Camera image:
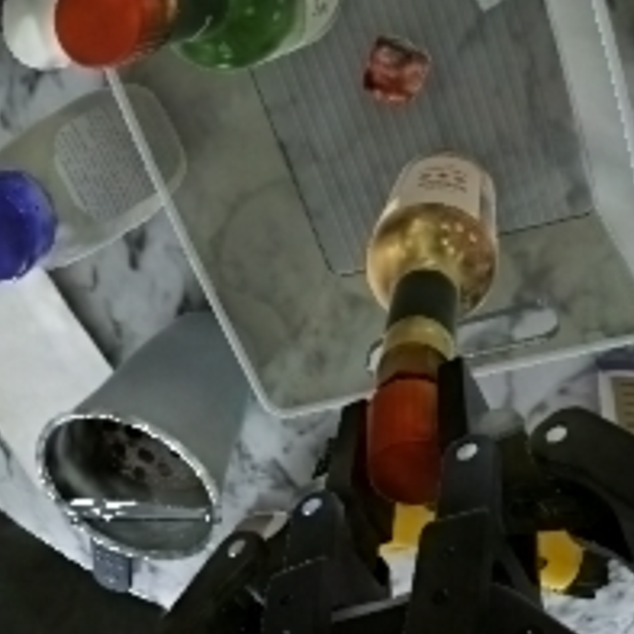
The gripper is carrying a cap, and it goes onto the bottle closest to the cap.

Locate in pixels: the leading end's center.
(412, 414)

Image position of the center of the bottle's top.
(411, 400)

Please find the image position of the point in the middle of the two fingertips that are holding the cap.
(419, 409)

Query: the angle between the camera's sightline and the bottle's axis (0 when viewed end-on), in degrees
35.7

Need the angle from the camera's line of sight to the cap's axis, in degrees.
38.8

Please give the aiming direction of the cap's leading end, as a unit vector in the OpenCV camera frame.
[0.01, -0.59, 0.81]

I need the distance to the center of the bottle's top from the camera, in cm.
16.9 cm

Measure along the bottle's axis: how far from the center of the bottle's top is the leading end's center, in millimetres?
2.0 mm

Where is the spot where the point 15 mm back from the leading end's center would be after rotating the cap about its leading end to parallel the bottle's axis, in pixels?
(407, 451)

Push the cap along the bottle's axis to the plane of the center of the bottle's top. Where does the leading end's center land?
(413, 409)

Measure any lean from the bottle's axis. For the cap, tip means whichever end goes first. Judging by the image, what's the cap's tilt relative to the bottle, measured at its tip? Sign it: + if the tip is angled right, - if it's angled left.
-4.3°

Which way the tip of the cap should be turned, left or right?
It should be turned to the right.

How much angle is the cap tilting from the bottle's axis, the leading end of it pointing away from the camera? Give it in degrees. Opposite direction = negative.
-1.7

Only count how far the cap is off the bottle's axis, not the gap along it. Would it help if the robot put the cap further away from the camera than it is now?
No
